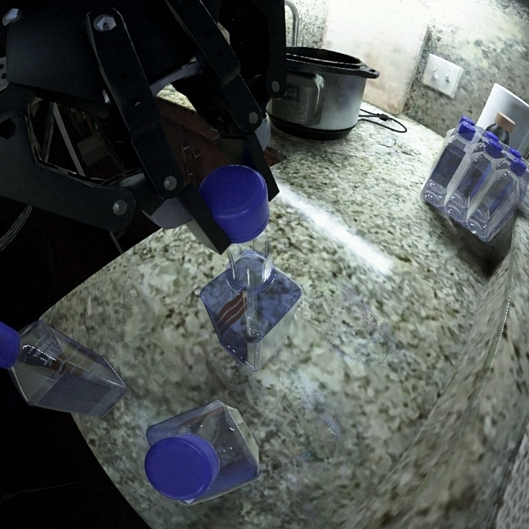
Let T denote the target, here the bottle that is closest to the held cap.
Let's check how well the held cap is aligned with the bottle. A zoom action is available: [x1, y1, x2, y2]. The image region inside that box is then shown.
[150, 120, 300, 270]
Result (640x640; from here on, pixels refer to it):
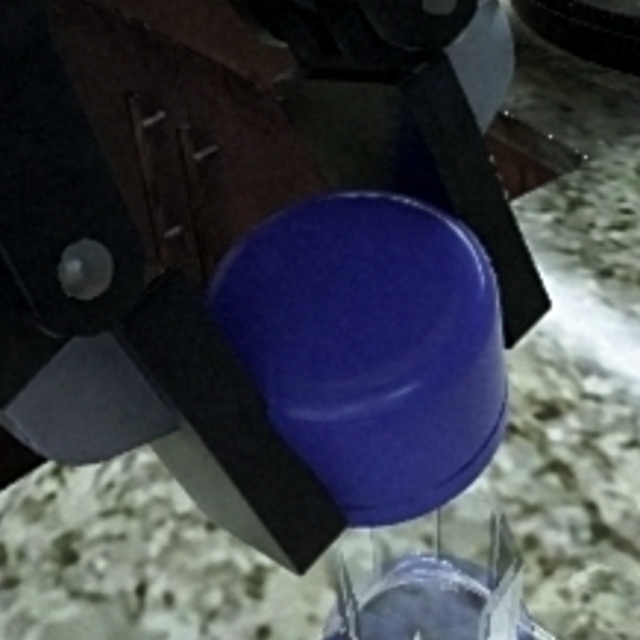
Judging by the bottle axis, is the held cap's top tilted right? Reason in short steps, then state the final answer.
Bottom at (373, 407)
20 mm back along its center line: (344, 301)
If it were straight, that would be at (365, 273)
The difference has a component of 20.6 px left
At about 9.76 px/mm, that's 20.6 / 9.76 = 2.1 mm
Its top leans asin(2.1 / 20) = 6° that way, so its bottom points right
=> No
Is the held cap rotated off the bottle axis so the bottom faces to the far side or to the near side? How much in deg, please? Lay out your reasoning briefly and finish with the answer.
If it were straight, the held cap would be seen about 45° from end-on
It's seen about 34° from end-on
Its top leans 45 - 34 = 11° to the near side, so its bottom points to the far side
=> 11° to the far side
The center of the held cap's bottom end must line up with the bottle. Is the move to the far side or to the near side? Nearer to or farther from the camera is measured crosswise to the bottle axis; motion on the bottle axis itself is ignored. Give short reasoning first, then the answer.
Bottom at (373, 407), bottle at (426, 554)
Gap along the axis ≈ 26.0 mm
Pushed straight on, it lands at (382, 542)
Its miss has a component of 13.5 px to the far side
Scale that way ≈ 5.93 px/mm
Offset = 13.5 / 5.93 = 2.3 mm
=> Near side
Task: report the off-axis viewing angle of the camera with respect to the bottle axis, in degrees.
37
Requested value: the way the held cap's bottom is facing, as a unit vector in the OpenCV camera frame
[0.06, 0.38, 0.92]
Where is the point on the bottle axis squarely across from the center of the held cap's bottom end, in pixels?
(424, 419)
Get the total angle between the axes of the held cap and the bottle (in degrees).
13
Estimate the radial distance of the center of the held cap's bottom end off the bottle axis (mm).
6.2
